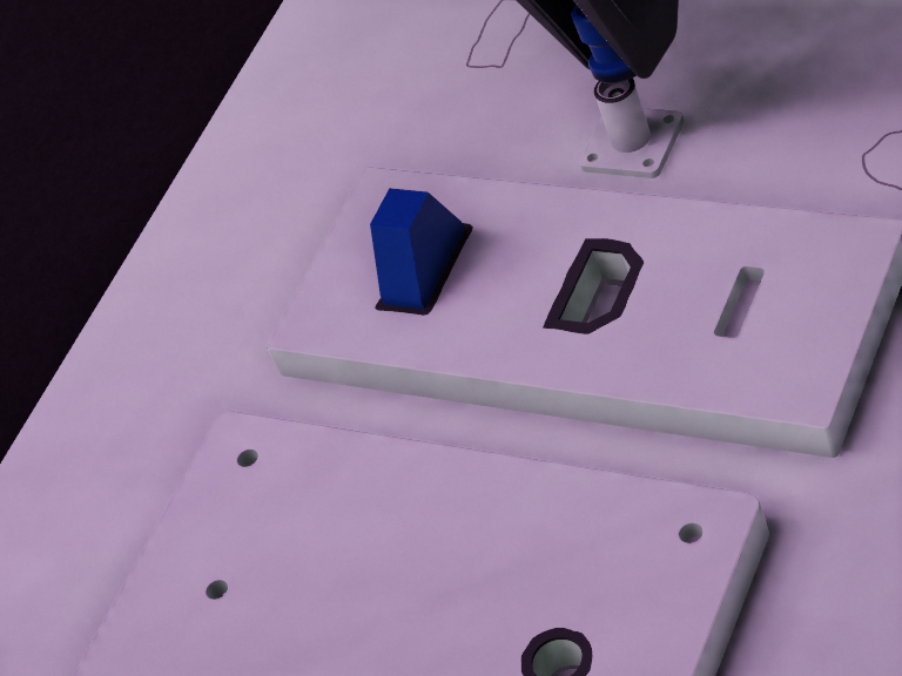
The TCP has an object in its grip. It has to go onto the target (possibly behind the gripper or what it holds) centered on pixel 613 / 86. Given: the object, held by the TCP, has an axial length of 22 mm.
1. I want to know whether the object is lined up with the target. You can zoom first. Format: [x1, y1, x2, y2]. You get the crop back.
[580, 10, 720, 150]
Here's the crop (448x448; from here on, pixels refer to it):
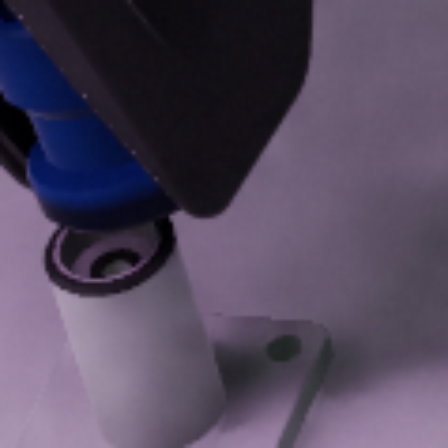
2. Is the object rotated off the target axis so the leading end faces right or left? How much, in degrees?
4° right
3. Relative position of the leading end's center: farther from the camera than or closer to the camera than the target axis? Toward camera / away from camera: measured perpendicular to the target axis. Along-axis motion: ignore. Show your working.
Leading end at (145, 173), target at (107, 242)
Gap along the axis ≈ 2.5 mm
Pushed straight on, it lands at (154, 202)
Its miss has a component of 23.0 px farther from the camera
Scale that way ≈ 10.59 px/mm
Offset = 23.0 / 10.59 = 2.2 mm
Answer: Farther
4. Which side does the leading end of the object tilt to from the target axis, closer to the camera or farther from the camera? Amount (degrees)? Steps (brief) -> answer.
If it were straight, the object would be seen about 49° from end-on
It's seen about 62° from end-on
Its back end leans 62 - 49 = 13° farther from the camera, so its leading end points closer to the camera
Answer: 13° closer
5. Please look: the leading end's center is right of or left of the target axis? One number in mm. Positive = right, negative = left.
+3.5
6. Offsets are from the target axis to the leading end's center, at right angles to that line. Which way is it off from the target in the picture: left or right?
Right
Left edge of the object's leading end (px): (42, 213)
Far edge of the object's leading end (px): (130, 124)
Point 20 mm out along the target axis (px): (29, 4)
